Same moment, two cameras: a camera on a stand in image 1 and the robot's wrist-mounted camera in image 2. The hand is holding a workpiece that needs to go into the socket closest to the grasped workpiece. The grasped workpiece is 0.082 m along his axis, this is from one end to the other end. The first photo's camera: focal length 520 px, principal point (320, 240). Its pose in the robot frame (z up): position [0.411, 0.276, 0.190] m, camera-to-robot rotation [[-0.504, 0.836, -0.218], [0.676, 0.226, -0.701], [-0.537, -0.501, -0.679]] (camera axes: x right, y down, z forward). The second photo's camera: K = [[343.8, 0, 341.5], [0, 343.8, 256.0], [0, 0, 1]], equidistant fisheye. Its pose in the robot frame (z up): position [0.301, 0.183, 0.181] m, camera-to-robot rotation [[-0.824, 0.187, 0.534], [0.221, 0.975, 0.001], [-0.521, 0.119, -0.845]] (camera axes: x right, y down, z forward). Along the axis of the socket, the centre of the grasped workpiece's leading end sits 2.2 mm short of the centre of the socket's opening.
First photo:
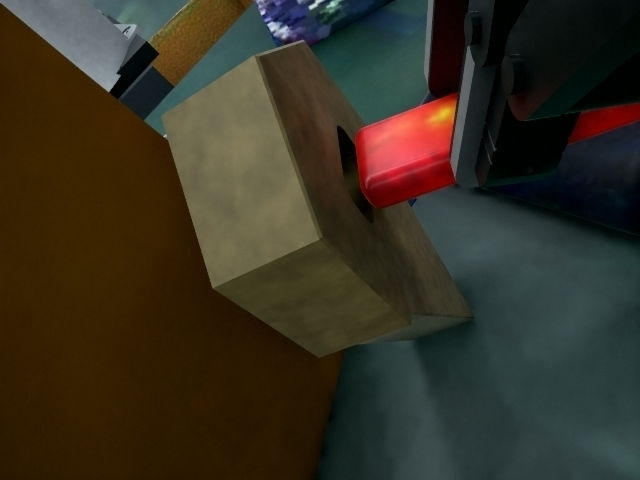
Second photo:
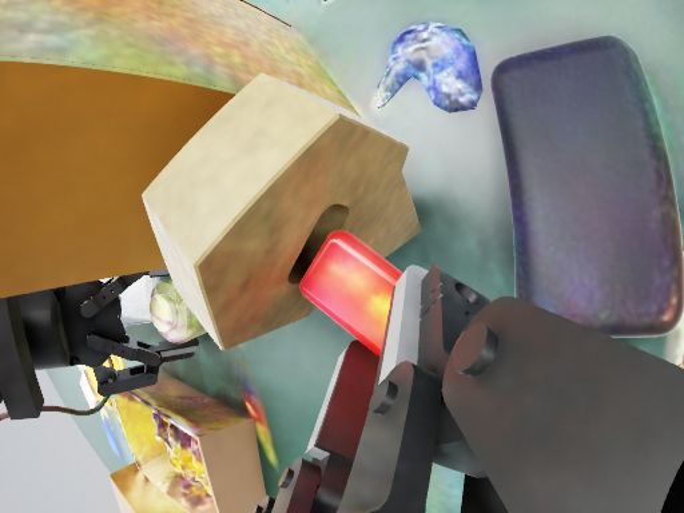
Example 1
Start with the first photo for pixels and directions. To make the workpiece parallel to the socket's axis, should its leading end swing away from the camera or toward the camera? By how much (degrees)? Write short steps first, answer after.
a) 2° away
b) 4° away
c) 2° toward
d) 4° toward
If it were straight, the workpiece would be seen about 75° from end-on
It's seen about 79° from end-on
Its tail end leans 79 - 75 = 4° away from the camera, so its leading end points toward the camera
Answer: b
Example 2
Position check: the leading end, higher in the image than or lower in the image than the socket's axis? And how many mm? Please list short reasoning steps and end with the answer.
Leading end at (360, 171), socket at (354, 172)
Gap along the axis ≈ 2.2 mm
Pushed straight in, it lands at (352, 174)
Its miss has a component of 1.0 px down in the image
Scale that way ≈ 3.72 px/mm
Offset = 1.0 / 3.72 = 0.3 mm
Answer: Lower, 0.3 mm
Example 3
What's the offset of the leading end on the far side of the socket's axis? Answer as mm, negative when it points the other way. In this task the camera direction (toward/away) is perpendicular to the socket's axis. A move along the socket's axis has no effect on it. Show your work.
The first photo: leading end at (360, 171), socket at (354, 172)
The second photo: leading end at (316, 257), socket at (318, 246)
Let g be the gap along the axis, d the offset away from the first photo's camera, and s the offset downward in the first photo
s ≈ 0.3 mm
In the first photo it looks 1.4 mm out along the axis: 0.96 g + 0.27 d = 1.4
In the second photo it looks 2.7 mm across the axis (down is positive): -0.97 d + 0.26 s = 2.7
Solving: g = 2.2 mm, d = -2.7 mm
Answer: -2.7
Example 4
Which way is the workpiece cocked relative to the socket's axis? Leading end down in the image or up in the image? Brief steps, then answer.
Leading end at (360, 171)
20 mm back along its center line: (433, 144)
If it were straight, that would be at (429, 136)
The difference has a component of 8.8 px down in the image
At about 3.97 px/mm, that's 8.8 / 3.97 = 2.2 mm
Its tail end leans asin(2.2 / 20) = 6° that way, so its leading end points up in the image
Answer: Up
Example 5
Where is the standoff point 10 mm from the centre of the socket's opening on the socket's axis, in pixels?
(387, 156)
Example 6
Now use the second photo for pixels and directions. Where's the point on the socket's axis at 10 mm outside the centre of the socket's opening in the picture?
(342, 267)
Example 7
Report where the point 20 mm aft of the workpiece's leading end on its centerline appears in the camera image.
(370, 300)
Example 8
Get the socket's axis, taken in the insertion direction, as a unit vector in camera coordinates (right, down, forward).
[-0.71, -0.61, 0.35]
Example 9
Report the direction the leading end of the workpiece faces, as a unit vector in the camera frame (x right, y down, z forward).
[-0.77, -0.60, 0.23]
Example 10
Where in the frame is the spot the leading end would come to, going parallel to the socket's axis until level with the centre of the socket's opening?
(311, 253)
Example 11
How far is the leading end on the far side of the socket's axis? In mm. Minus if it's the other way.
-0.4
